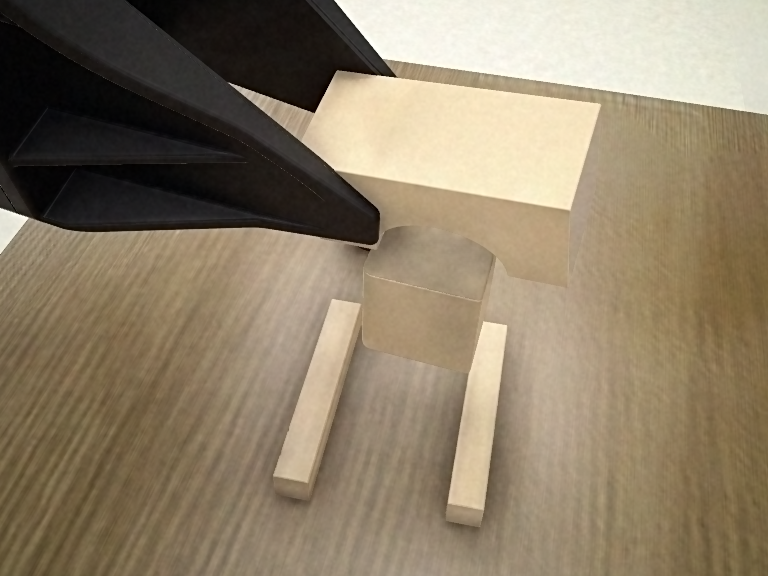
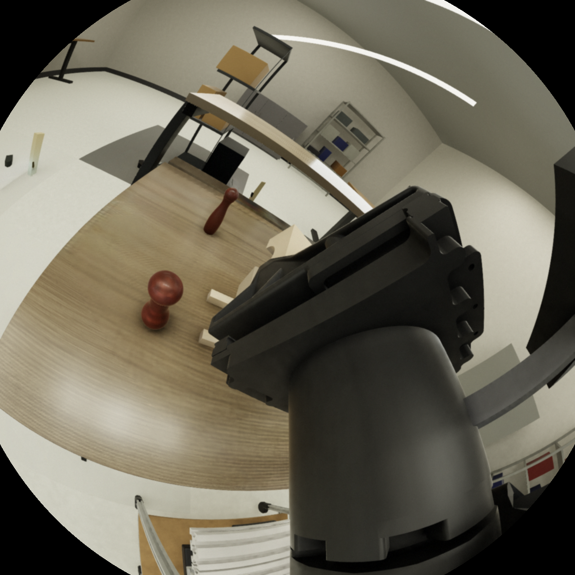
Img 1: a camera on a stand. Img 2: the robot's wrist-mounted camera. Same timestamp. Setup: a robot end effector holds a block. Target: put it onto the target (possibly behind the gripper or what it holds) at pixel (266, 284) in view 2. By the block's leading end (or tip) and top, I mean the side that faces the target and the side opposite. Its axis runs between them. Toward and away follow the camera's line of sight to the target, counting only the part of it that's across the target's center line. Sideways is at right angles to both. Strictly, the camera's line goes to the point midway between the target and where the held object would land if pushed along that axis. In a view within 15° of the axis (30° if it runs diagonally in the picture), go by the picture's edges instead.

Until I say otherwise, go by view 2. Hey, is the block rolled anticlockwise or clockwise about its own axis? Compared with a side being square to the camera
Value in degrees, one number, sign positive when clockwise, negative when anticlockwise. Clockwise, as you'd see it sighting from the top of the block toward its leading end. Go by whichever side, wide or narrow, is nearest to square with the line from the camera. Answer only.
-29

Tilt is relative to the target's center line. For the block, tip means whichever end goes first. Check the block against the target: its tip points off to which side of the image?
Left

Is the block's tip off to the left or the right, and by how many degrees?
The left, 15°

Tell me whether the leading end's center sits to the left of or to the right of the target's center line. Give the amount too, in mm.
left, 4 mm

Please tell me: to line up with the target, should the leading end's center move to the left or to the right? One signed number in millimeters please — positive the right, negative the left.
4

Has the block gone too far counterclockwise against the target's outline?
No

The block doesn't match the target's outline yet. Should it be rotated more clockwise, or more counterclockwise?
It should be rotated more counterclockwise.

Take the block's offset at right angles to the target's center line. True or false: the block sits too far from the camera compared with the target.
True

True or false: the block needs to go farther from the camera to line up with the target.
False

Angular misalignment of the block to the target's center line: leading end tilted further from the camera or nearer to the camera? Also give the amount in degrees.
further, 2°

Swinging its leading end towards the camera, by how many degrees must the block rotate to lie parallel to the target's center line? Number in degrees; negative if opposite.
2
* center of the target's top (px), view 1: [433, 248]
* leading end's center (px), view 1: [455, 214]
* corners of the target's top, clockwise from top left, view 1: [391, 200], [504, 224], [481, 301], [358, 272]
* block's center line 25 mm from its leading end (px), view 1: [444, 145]
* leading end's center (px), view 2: [272, 272]
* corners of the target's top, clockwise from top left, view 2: [255, 264], [281, 280], [279, 305], [249, 289]
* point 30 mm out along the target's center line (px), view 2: [289, 262]
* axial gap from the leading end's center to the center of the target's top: 11 mm
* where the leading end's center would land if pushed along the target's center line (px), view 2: [265, 279]
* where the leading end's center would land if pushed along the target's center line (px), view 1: [452, 245]
